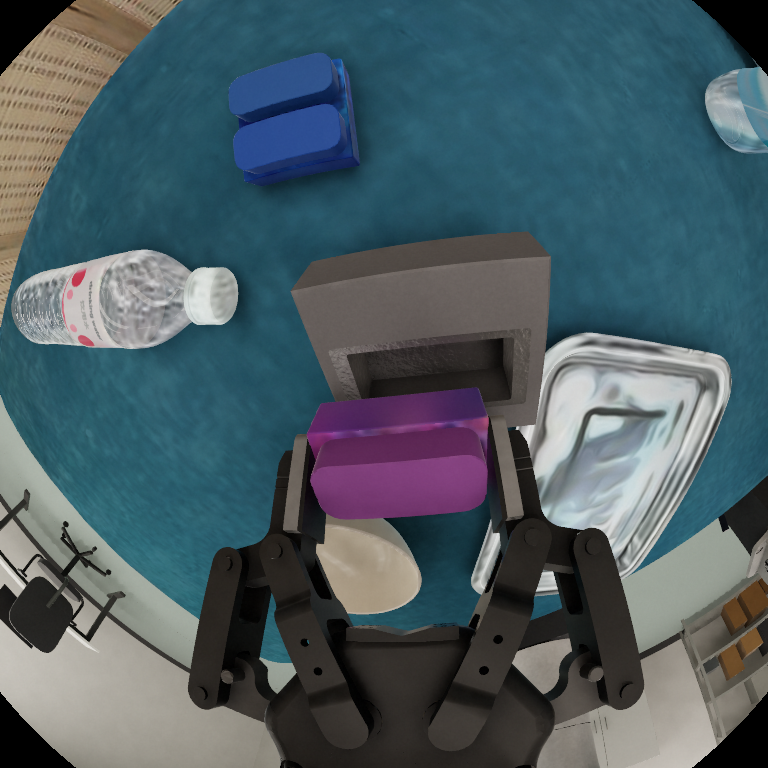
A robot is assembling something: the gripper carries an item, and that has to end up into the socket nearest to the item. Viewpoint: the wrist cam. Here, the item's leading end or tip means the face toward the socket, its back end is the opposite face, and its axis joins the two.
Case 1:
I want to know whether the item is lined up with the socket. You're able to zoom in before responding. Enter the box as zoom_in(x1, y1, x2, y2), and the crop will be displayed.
zoom_in(260, 250, 600, 590)
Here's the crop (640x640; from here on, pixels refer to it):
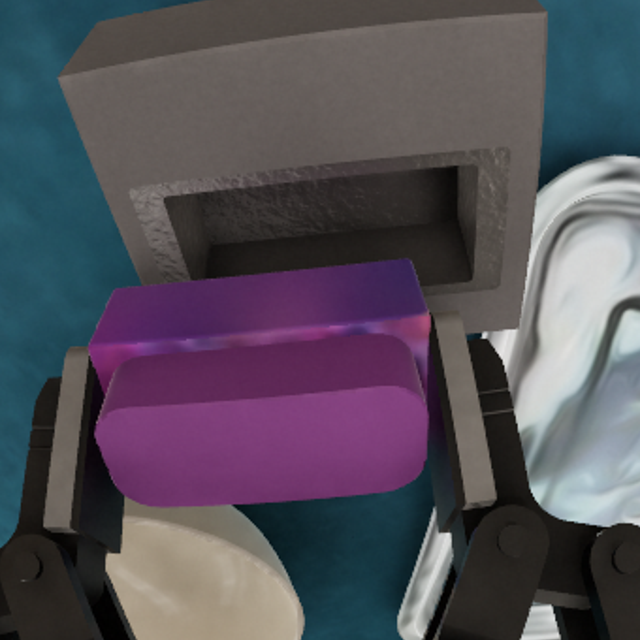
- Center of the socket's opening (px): (326, 241)
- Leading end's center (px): (268, 334)
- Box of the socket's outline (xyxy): [161, 163, 478, 305]
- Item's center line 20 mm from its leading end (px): (267, 395)
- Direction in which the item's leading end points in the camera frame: [0.05, -0.47, 0.88]
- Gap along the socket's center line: 13.4 mm
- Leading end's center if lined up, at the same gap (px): (327, 286)
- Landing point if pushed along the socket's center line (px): (271, 289)
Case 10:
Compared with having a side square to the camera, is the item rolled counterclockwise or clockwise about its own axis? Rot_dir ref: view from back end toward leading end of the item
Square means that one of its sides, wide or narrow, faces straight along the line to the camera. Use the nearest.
Counterclockwise
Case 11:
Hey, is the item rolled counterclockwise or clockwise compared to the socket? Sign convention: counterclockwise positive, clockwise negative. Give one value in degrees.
-2.7
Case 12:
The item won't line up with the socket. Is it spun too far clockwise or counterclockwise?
It's spun 2.7° too far clockwise.
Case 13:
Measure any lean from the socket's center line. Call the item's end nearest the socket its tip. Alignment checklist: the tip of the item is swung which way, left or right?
left
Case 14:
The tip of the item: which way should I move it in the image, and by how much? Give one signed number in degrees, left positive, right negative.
-3.1°
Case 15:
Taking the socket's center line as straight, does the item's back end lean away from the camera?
No
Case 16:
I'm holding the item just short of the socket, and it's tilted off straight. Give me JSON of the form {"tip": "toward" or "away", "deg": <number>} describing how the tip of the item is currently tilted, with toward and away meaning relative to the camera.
{"tip": "away", "deg": 14.4}
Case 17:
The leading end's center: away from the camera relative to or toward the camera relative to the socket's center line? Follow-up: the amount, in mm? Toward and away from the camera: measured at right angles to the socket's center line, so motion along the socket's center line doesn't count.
14.9 mm away
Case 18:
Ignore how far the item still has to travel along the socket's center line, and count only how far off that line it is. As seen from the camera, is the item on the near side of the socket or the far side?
far
